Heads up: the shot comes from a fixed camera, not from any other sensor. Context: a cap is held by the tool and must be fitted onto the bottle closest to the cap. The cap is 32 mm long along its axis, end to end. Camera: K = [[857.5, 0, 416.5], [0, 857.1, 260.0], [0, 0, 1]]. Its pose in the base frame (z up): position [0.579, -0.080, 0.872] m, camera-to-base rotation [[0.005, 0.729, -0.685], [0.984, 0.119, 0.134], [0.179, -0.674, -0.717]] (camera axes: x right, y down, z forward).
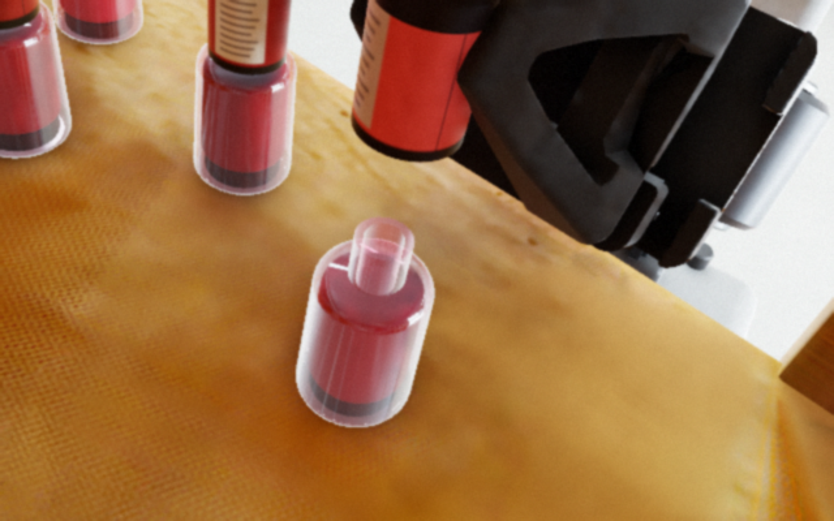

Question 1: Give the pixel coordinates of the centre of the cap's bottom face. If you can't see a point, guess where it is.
[407, 125]
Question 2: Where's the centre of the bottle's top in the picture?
[384, 238]
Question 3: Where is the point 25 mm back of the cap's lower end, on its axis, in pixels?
[434, 6]
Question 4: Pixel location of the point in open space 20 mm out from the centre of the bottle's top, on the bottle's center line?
[400, 167]
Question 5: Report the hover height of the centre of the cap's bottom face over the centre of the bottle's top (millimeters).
30 mm
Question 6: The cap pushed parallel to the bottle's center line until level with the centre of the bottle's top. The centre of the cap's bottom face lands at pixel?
[383, 236]
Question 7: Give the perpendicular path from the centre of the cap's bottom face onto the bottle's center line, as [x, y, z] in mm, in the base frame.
[0.5, 0.3, 0.0]
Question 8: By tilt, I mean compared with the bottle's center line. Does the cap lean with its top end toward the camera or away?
away
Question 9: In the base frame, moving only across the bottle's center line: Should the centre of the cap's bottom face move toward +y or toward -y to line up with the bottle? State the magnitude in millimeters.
0 mm
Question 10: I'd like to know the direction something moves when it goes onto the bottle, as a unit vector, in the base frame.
[0.00, 0.00, -1.00]
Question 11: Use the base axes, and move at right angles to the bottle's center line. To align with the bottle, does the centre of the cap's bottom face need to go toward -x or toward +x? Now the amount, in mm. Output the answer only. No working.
+x, 1 mm
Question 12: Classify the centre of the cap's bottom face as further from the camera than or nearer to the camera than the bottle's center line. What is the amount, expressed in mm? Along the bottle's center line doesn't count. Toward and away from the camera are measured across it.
0 mm
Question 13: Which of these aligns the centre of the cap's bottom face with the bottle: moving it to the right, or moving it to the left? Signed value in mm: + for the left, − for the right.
0
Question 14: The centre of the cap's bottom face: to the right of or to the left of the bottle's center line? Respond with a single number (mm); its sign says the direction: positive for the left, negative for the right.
0
